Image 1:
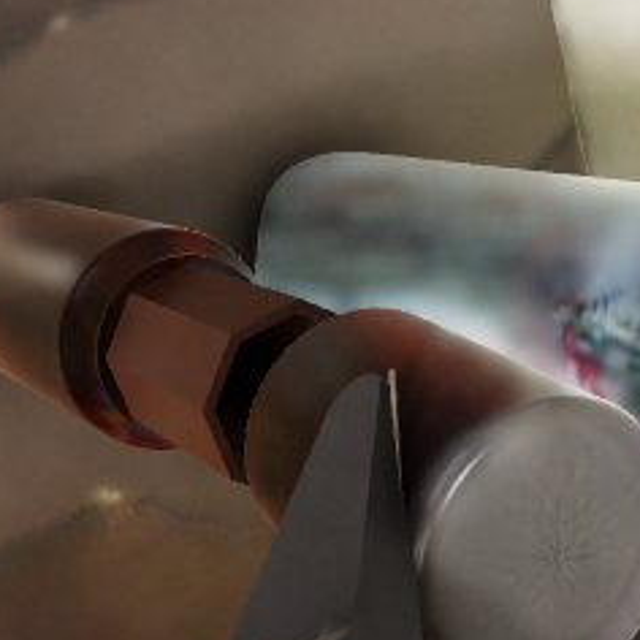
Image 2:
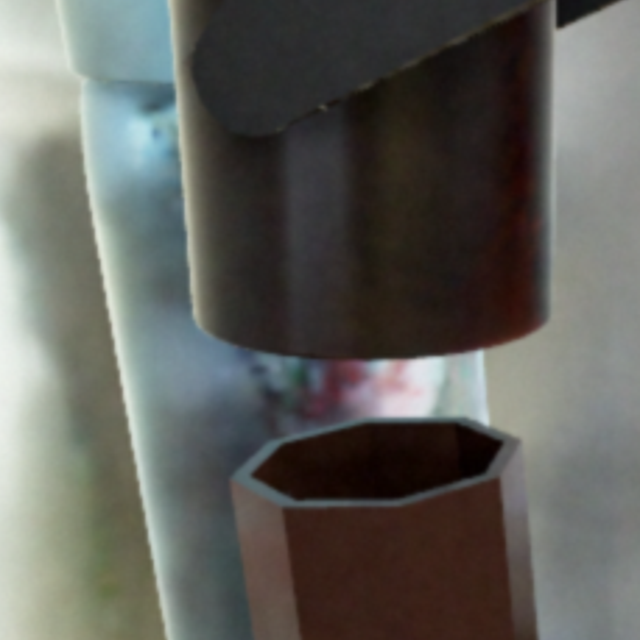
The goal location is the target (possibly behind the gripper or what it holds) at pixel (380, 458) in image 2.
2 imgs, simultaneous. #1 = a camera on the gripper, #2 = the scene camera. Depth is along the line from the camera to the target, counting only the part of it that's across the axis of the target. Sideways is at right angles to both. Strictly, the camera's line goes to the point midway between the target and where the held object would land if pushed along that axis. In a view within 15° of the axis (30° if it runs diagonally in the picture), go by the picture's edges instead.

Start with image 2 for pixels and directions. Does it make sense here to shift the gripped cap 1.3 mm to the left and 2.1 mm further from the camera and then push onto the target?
No. That move goes the wrong way. Swing the gripped cap's tail end 3 deg to the left, pivoting on its leading end. Move the gripped cap 1.3 mm to the left and 2.1 mm nearer to the camera. Then slide it straight on.
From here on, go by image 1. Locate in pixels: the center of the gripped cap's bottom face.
[364, 435]
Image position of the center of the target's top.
[299, 400]
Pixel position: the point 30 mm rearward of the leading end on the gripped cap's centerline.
[511, 526]
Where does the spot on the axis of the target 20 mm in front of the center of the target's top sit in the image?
[383, 439]
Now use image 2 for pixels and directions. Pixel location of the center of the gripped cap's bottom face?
[380, 313]
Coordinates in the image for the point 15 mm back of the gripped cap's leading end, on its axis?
[371, 136]
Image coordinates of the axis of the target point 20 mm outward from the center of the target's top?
[354, 229]
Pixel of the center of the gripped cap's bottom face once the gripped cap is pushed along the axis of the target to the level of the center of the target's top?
[395, 448]
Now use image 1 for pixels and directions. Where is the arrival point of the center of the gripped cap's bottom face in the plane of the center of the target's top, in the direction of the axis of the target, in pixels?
[314, 411]
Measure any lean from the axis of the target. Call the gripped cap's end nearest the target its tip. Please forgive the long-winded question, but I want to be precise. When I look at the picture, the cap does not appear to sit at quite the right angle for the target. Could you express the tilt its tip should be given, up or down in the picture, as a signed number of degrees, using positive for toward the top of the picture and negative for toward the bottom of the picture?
-4°
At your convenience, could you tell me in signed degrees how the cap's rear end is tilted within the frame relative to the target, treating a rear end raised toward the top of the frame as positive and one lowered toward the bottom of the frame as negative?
-4°
